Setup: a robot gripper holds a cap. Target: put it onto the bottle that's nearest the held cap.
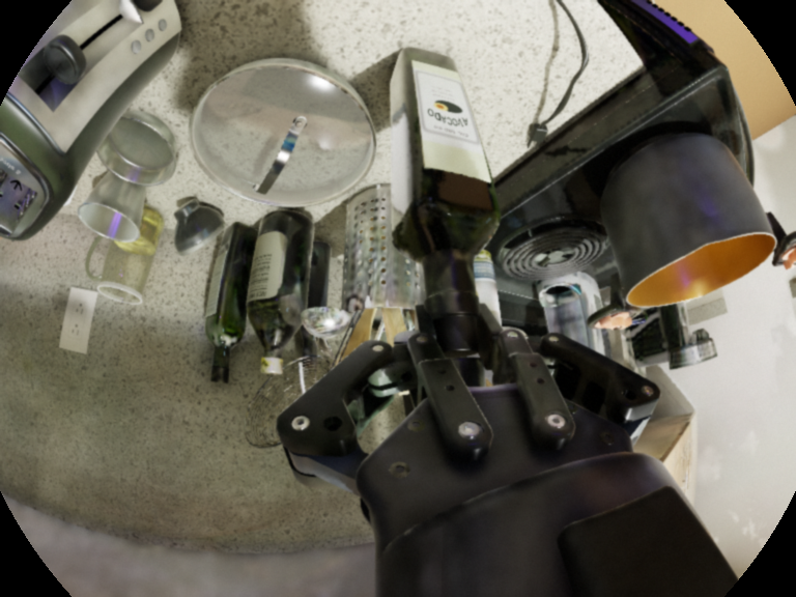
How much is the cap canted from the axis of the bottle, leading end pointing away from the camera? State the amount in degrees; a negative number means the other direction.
0

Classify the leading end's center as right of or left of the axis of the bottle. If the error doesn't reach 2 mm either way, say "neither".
neither

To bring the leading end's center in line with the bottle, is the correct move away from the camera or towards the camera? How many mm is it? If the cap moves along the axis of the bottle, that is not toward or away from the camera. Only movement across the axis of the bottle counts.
Hard to tell from this view: somewhere between 12 mm towards and 4 mm away. A closer look or another angle would help.
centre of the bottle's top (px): [455, 354]
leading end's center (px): [455, 361]
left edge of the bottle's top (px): [431, 356]
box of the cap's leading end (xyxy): [427, 356, 483, 364]
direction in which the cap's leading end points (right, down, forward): [-0.02, -0.94, 0.33]
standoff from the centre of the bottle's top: 3 mm
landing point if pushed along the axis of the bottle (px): [455, 355]
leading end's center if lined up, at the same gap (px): [455, 360]
